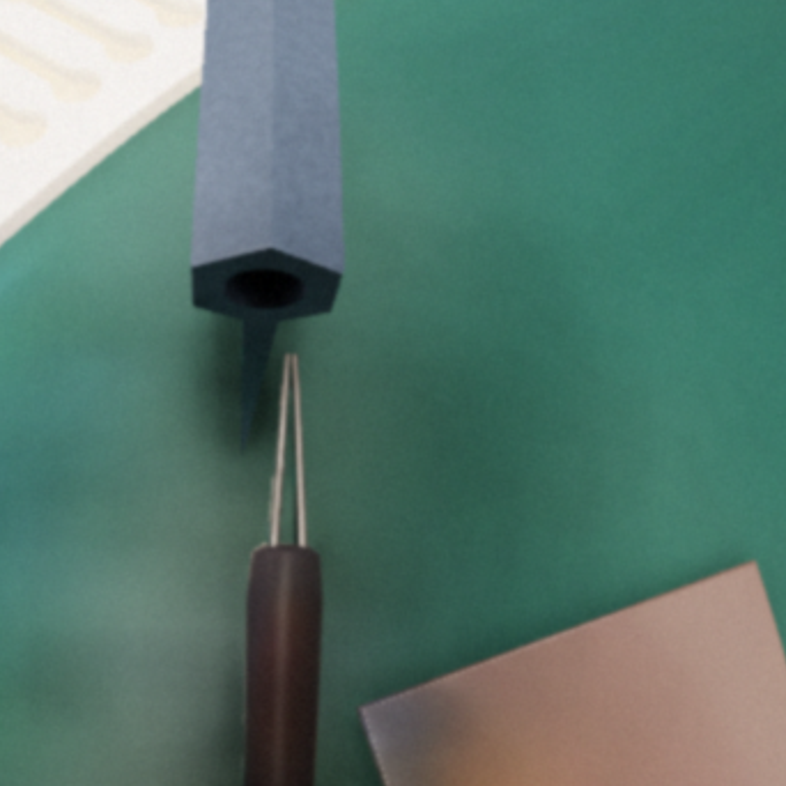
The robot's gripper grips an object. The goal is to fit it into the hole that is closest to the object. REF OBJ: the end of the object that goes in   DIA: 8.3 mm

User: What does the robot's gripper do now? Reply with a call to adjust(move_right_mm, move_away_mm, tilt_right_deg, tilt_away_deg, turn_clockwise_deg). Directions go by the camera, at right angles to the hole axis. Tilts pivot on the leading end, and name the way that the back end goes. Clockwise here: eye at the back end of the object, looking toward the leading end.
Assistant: adjust(-3.0, -5.2, 1, -14, 0)
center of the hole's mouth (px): (264, 289)
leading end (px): (291, 353)
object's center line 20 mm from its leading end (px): (286, 526)
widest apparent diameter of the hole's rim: 85 px
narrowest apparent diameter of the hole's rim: 39 px
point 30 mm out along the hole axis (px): (260, 552)
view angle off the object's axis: 79.4 degrees
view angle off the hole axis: 60.8 degrees
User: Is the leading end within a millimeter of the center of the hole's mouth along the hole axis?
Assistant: no
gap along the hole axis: 5.5 mm
